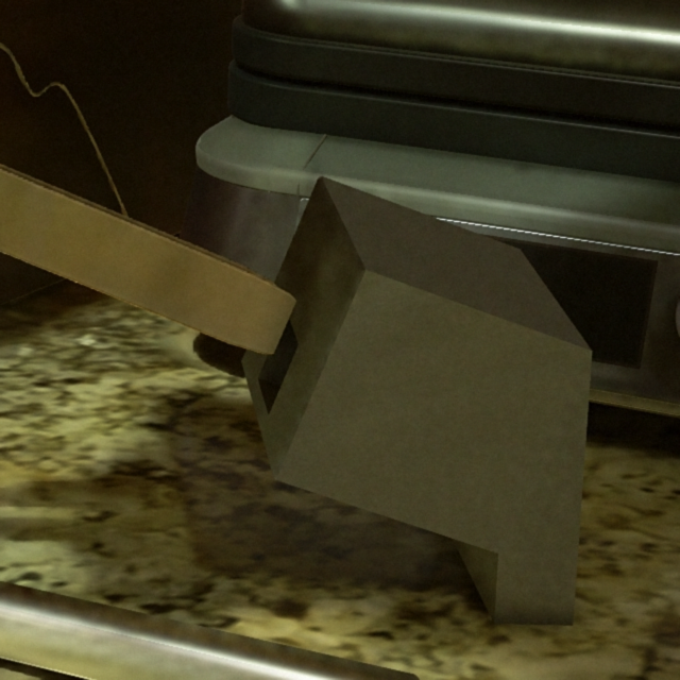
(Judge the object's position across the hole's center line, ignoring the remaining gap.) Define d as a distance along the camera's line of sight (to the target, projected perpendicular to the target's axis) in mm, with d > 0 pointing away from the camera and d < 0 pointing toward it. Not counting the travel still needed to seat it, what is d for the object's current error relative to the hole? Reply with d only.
-4.7
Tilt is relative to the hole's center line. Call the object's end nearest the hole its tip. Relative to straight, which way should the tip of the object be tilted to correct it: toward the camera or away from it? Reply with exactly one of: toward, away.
toward
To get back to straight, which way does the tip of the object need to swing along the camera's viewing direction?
Toward the camera
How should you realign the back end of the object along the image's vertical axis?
Tilt it down
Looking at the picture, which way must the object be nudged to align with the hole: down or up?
Down
